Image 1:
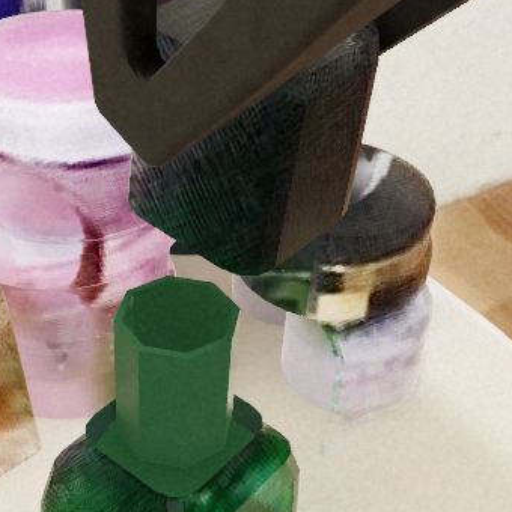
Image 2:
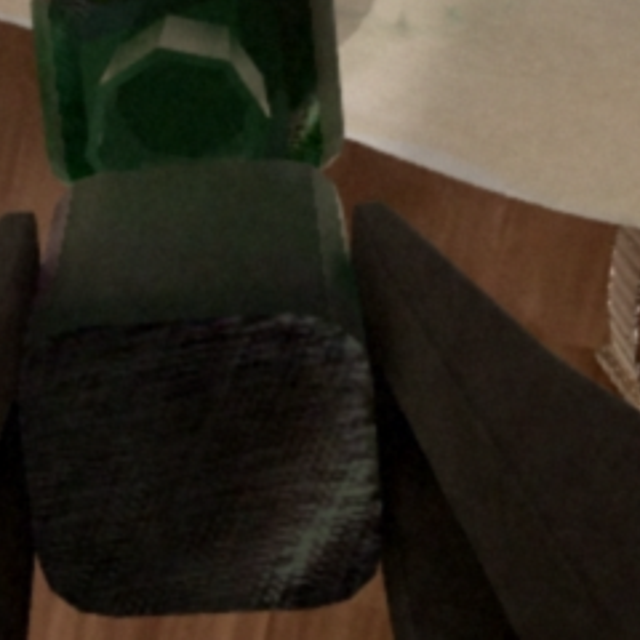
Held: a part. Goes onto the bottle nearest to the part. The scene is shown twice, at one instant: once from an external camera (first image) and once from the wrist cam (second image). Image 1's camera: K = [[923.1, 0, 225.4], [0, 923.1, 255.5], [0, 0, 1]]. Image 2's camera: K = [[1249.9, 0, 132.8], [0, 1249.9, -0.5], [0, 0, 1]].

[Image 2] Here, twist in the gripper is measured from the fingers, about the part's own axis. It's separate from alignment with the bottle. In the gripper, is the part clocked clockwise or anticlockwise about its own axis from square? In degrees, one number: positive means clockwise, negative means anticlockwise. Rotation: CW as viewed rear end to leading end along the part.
-3
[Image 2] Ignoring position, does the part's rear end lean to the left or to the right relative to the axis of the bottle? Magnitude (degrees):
right, 1°
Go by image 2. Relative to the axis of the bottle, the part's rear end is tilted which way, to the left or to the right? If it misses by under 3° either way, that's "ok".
ok
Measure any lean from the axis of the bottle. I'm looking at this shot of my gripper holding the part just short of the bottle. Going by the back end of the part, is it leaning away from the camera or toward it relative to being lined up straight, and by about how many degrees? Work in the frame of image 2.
Away from the camera, 4°
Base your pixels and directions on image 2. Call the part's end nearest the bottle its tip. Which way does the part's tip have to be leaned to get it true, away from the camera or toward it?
Away
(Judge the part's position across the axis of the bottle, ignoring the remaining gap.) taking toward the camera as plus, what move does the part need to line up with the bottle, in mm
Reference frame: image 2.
+9.6 mm
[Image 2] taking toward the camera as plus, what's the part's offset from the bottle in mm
-9.6 mm
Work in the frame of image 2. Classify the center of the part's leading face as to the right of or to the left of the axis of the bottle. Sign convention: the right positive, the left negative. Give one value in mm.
4.5
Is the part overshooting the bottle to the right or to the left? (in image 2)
right
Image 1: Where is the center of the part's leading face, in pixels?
(238, 202)
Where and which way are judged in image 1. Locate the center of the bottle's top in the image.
(177, 314)
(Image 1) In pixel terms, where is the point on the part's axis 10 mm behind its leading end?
(246, 151)
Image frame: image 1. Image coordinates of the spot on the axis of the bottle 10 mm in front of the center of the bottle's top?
(178, 272)
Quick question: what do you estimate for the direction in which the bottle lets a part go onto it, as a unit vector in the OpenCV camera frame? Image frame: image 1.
[-0.05, 0.80, 0.60]
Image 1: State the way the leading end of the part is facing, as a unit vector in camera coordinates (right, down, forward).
[-0.11, 0.76, 0.64]
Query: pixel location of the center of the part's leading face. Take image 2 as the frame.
(203, 296)
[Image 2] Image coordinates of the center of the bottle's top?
(177, 138)
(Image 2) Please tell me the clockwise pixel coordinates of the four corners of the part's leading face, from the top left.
(45, 176), (339, 154), (357, 412), (76, 429)
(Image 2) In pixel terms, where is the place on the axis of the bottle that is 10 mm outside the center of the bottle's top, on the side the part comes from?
(174, 158)
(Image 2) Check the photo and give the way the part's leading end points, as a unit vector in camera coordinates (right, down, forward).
[0.06, -0.20, 0.98]
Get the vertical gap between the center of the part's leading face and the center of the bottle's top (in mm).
28.7 mm
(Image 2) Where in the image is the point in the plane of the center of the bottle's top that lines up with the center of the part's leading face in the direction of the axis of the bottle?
(206, 215)
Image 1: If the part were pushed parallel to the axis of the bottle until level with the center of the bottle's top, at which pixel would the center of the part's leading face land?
(229, 332)
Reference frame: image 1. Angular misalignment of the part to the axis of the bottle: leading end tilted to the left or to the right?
left
